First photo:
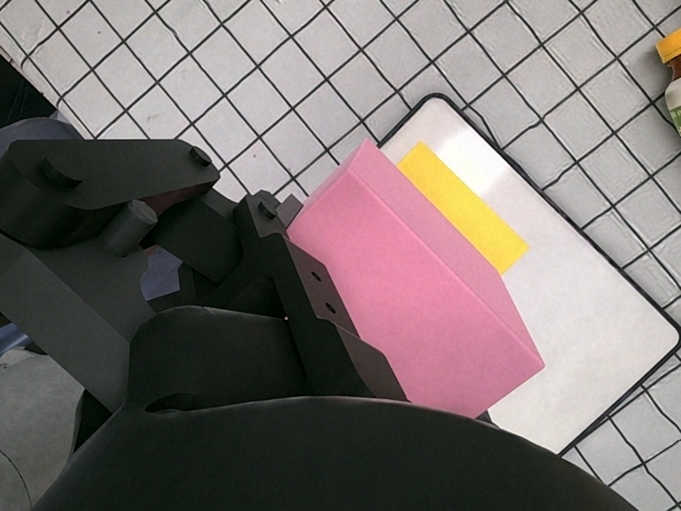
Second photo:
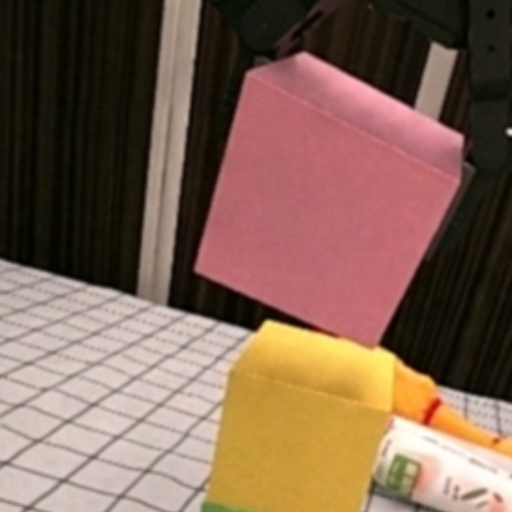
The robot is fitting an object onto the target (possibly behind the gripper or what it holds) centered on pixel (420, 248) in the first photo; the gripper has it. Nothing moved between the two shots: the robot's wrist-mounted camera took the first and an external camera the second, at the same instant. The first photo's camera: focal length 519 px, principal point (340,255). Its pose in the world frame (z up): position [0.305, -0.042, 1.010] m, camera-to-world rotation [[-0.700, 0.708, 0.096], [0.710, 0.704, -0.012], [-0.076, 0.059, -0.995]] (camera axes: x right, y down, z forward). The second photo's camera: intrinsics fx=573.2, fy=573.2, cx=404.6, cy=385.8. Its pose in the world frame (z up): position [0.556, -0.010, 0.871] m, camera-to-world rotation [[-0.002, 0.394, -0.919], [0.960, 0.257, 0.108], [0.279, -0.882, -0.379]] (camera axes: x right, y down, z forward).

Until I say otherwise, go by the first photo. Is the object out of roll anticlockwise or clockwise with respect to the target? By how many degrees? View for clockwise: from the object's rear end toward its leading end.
1.1° clockwise
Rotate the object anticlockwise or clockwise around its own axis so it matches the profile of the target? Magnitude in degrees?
1.1° anticlockwise
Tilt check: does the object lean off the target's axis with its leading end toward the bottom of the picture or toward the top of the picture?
up
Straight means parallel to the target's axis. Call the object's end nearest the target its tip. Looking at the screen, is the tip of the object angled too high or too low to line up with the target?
Too high
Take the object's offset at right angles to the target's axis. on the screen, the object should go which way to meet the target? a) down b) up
b
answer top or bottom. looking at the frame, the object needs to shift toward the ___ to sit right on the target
top
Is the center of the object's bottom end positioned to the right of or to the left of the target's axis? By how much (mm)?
24 mm left
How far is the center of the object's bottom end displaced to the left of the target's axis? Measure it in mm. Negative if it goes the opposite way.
24
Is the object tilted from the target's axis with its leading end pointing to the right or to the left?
right
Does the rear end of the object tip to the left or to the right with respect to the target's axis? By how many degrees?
2.2° left
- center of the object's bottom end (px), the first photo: (366,267)
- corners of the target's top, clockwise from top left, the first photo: (421,138), (532,247), (420,355), (313,249)
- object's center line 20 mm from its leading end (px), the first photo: (362,287)
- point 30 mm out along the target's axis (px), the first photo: (426,251)
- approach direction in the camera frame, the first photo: [0.08, -0.06, 1.00]
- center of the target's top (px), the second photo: (322,360)
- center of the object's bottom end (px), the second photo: (308,274)
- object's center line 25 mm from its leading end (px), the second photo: (329,221)
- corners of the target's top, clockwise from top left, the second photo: (266,319), (395,354), (392,411), (227,368)
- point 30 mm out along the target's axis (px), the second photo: (337,301)
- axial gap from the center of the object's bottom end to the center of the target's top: 44 mm
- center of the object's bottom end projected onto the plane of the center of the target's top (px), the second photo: (287,369)
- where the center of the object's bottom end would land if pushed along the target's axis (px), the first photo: (368,260)
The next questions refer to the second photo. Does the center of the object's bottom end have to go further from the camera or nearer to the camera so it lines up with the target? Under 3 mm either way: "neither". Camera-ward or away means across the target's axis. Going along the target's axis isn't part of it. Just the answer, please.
further
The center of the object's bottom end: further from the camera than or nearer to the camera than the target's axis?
nearer
